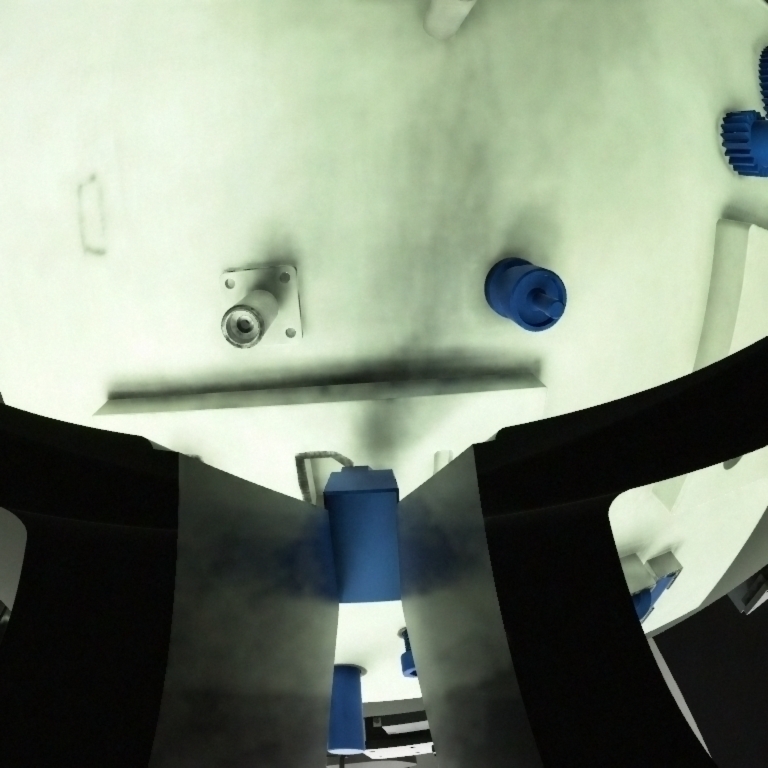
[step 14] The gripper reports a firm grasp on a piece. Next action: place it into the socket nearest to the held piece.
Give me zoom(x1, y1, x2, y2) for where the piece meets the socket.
zoom(180, 300, 520, 640)
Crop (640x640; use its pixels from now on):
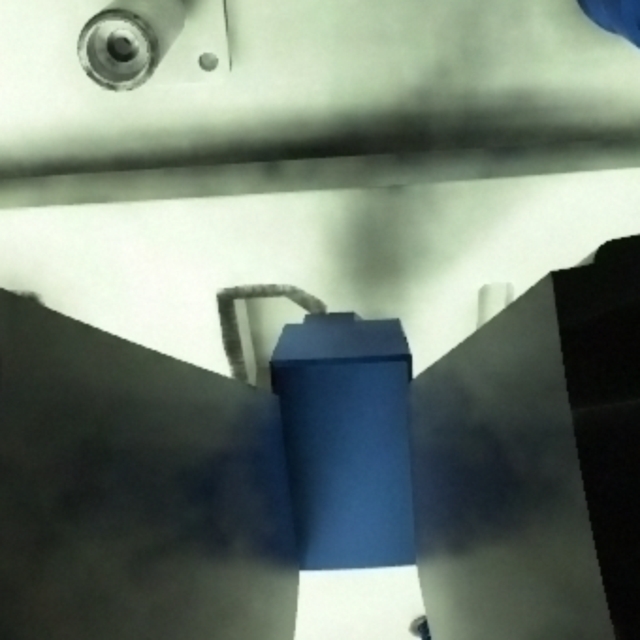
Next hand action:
Swing the piece's rear end 3 degrees to the right and 25 degrees away from the viewer, pivoting on its leading end. Shift the piece 0.0085 m to the left and 0.0041 m away from the viewer. Then push it straight in.
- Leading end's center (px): [348, 386]
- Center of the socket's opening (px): [280, 355]
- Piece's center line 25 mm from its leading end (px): [348, 472]
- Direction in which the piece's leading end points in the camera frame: [-0.05, 0.01, 1.00]
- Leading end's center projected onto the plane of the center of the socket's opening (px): [345, 331]
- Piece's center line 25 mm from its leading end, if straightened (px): [361, 561]
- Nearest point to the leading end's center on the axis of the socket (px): [277, 410]
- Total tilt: 25 degrees
